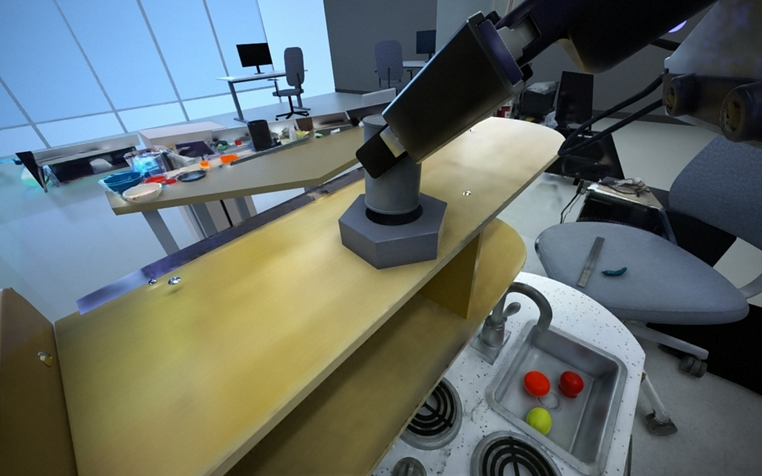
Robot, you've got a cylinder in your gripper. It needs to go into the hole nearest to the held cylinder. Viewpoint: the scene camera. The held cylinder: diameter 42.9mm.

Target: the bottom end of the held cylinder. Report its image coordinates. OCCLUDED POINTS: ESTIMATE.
(392, 201)

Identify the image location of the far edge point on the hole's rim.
(393, 197)

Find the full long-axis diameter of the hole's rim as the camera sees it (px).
58

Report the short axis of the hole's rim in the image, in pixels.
28

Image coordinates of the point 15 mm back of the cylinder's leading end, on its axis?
(392, 184)

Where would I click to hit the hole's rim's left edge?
(365, 211)

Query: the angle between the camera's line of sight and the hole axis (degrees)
61

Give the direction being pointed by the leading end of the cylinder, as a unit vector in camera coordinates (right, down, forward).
[0.00, 0.84, 0.54]

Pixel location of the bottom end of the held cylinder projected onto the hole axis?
(393, 206)

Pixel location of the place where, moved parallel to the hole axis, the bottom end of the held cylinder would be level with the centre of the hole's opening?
(392, 205)

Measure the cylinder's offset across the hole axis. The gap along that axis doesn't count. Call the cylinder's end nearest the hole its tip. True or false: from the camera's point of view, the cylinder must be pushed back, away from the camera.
False

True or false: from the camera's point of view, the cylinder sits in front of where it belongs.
False

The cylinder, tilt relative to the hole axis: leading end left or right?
left

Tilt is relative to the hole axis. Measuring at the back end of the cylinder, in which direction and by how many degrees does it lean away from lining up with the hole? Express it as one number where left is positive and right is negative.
-4°

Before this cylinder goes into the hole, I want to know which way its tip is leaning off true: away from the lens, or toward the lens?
Toward the lens

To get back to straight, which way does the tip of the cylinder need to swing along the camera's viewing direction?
Away from the camera

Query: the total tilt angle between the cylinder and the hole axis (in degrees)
4
